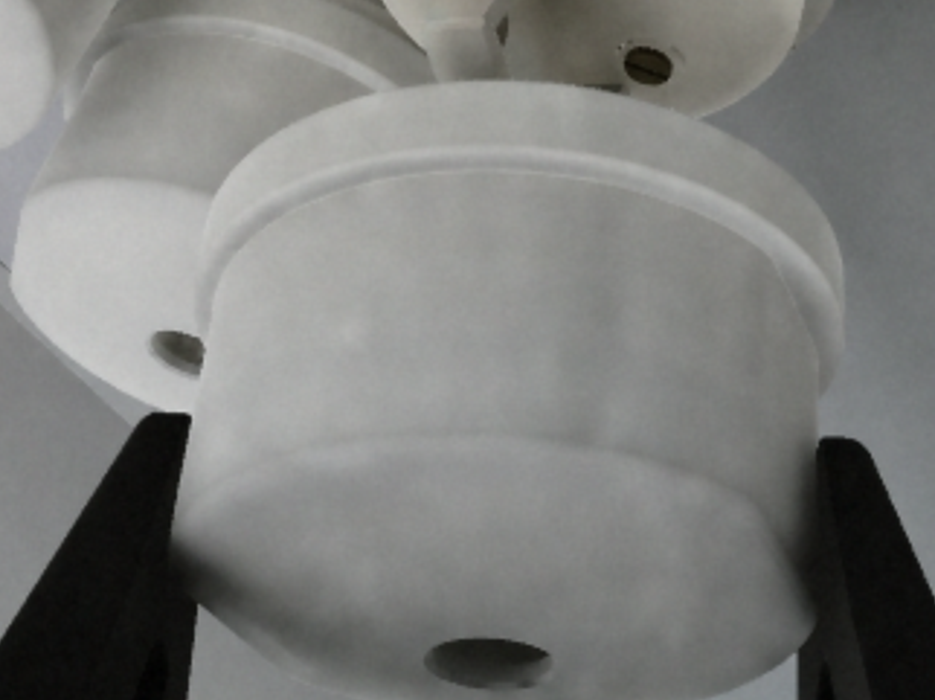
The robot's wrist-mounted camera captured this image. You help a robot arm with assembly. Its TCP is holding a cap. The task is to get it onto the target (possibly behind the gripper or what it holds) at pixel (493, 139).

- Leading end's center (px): (525, 277)
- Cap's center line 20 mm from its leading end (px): (504, 511)
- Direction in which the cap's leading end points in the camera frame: [0.03, -0.75, 0.66]
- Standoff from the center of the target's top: 14 mm
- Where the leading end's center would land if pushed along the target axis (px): (568, 143)
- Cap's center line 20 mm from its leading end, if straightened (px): (453, 500)

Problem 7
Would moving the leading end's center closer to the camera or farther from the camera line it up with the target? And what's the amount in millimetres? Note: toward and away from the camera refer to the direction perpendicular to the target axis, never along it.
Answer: 3 mm farther

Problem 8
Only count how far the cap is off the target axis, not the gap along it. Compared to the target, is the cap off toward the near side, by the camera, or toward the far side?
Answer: Toward the near side, 3 mm.
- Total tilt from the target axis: 11 degrees
